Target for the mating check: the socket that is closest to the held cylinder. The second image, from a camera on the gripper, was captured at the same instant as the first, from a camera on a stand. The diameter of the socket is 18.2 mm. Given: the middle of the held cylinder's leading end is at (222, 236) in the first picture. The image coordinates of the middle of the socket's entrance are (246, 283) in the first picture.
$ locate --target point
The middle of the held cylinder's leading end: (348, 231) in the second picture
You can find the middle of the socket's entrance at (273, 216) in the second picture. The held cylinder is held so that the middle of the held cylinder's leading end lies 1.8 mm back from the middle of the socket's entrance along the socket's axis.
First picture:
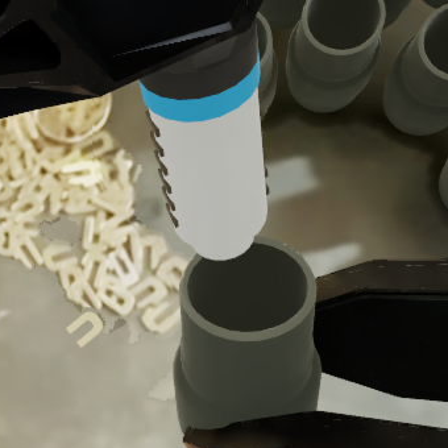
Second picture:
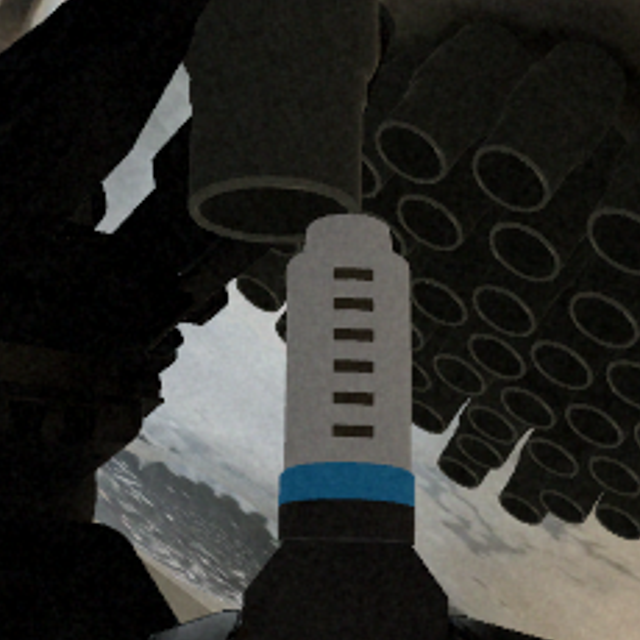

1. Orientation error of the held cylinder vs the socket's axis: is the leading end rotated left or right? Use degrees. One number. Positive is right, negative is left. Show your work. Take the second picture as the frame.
Leading end at (348, 231)
30 mm back along its center line: (347, 473)
If it were straight, that would be at (343, 475)
The difference has a component of 3.3 px right
At about 8.69 px/mm, that's 3.3 / 8.69 = 0.4 mm
Its tail end leans asin(0.4 / 30) = 1° that way, so its leading end points left
Answer: -1
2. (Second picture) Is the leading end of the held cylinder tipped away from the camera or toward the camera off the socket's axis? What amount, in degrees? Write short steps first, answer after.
If it were straight, the held cylinder would be seen about 69° from end-on
It's seen about 65° from end-on
Its tail end leans 69 - 65 = 4° toward the camera, so its leading end points away from the camera
Answer: away, 4 degrees
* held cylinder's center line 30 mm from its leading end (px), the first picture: (200, 85)
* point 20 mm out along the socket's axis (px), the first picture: (245, 189)
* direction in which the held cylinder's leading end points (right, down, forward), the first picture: [0.24, 0.59, 0.77]
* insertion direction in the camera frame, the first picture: [0.17, 0.61, 0.78]
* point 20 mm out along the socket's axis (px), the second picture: (268, 373)
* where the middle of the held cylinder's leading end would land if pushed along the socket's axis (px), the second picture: (348, 217)
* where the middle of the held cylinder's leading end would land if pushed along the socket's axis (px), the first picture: (222, 244)
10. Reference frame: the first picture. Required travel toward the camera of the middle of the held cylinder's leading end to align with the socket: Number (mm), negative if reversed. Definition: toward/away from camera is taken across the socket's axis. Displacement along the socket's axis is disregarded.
8.4
